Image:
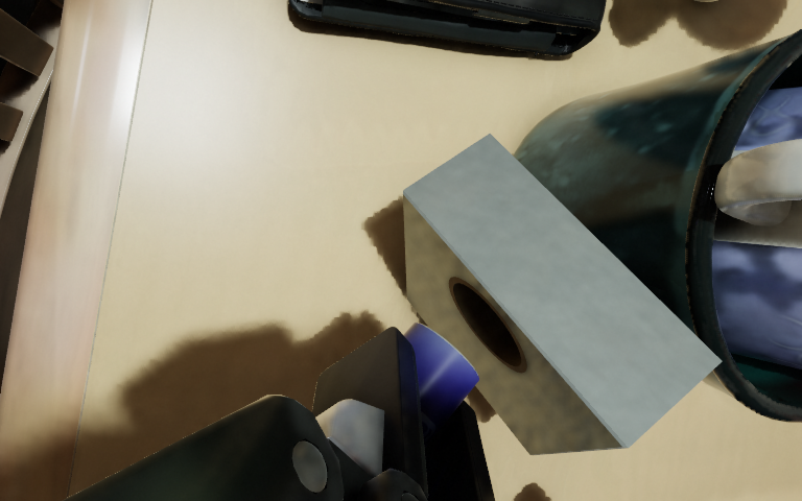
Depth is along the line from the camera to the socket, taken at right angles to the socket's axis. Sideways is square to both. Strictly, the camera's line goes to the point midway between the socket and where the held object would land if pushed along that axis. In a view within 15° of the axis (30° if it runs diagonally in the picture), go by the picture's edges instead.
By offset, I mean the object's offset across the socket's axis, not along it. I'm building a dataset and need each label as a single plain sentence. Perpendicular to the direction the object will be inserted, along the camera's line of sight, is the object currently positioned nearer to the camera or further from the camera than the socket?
It is positioned nearer to the camera.

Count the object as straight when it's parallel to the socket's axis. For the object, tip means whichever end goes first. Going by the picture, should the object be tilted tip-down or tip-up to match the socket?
tip-down

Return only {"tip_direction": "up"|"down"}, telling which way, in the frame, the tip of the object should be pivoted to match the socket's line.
{"tip_direction": "down"}

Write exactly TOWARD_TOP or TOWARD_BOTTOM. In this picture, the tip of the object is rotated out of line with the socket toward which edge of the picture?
TOWARD_TOP

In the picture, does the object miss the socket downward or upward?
It misses upward in the picture.

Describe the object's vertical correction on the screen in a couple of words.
Move it down
